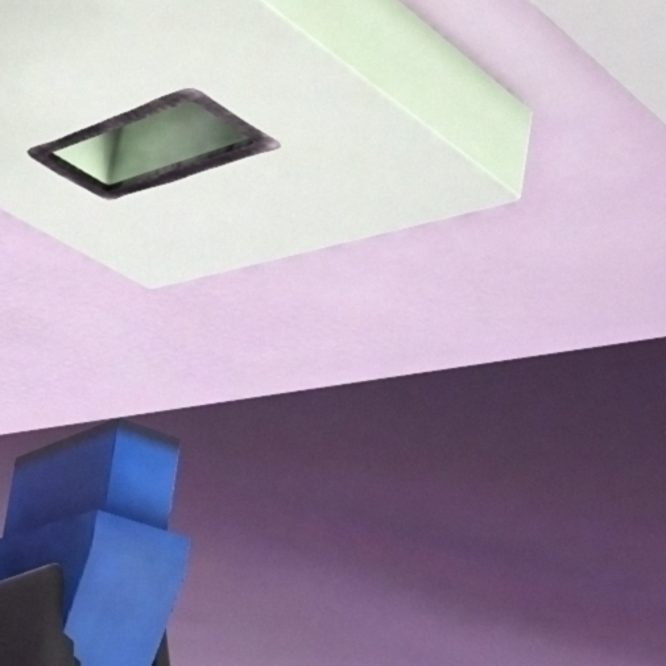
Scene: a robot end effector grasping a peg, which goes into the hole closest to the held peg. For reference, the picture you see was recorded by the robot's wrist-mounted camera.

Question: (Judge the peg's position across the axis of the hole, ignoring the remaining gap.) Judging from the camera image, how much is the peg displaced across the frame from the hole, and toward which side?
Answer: 1 mm toward the right
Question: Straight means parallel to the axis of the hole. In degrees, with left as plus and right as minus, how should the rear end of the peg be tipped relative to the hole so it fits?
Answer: +2°
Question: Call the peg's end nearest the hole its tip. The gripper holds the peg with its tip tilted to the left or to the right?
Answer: The tip is tilted to the left.
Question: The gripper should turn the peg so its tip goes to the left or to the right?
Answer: So the tip goes to the right.
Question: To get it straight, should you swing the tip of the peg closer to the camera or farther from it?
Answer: closer
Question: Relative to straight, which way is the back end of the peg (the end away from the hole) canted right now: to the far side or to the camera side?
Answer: Camera side
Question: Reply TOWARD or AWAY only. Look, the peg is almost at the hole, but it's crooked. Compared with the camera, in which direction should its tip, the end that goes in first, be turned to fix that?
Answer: TOWARD
